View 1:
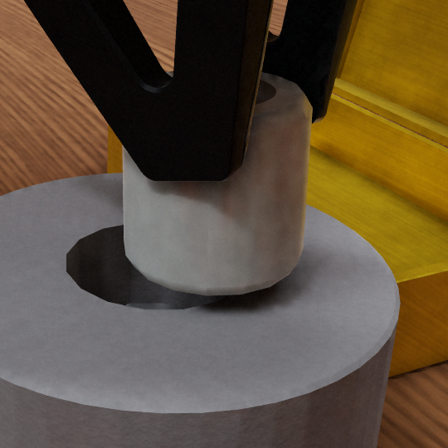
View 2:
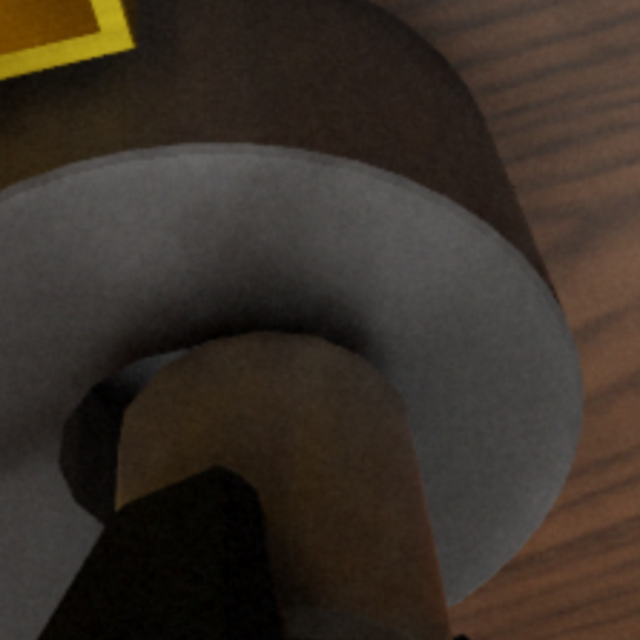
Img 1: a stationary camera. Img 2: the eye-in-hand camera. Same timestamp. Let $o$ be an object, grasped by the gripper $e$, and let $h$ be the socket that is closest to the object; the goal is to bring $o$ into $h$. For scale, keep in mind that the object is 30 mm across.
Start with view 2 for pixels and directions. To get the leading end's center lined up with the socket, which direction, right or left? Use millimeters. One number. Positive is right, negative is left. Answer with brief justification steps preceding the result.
Leading end at (263, 423), socket at (205, 454)
Gap along the axis ≈ 3.5 mm
Pushed straight in, it lands at (260, 398)
Its miss has a component of 60.5 px right
Scale that way ≈ 9.18 px/mm
Offset = 60.5 / 9.18 = 6.6 mm
Final answer: -6.6
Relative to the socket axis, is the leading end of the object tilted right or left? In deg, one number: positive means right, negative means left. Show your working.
Leading end at (263, 423)
10 mm back along its center line: (270, 505)
If it were straight, that would be at (272, 502)
The difference has a component of 2.8 px left
At about 10.15 px/mm, that's 2.8 / 10.15 = 0.3 mm
Its tail end leans asin(0.3 / 10) = 2° that way, so its leading end points right
Final answer: 2
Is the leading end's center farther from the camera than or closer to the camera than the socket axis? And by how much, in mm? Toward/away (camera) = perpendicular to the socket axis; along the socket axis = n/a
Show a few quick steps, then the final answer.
View 2: leading end at (263, 423), socket at (205, 454)
View 1: leading end at (211, 257), socket at (155, 262)
Let g be the gap along the axis, d the offset away from view 2's camera, and s the offset to the right in view 2
s ≈ 6.6 mm
In view 2 it looks -2.6 mm out along the axis: 0.76 g + 0.65 d - 0.02 s = -2.6
In view 1 it looks 9.6 mm across the axis (right is positive): -0.95 d + 0.32 s = 9.6
Solving: g = 3.5 mm, d = -7.9 mm
Final answer: 7.9 mm closer
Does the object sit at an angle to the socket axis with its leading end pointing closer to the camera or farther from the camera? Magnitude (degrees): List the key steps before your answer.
Leading end at (263, 423)
10 mm back along its center line: (270, 505)
If it were straight, that would be at (272, 502)
The difference has a component of 2.2 px farther from the camera
At about 6.82 px/mm, that's 2.2 / 6.82 = 0.3 mm
Its tail end leans asin(0.3 / 10) = 2° that way, so its leading end points closer to the camera
Final answer: 2 deg closer
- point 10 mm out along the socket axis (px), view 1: (158, 211)
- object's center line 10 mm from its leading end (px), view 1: (213, 204)
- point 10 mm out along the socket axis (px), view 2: (210, 531)
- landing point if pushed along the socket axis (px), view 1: (210, 275)
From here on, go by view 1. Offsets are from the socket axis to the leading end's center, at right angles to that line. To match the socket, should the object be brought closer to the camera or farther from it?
Farther
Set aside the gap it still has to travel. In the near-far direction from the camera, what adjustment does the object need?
Move it farther from the camera.
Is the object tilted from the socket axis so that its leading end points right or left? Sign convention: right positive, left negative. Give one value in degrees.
2
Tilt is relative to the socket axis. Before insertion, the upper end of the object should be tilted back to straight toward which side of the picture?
Right
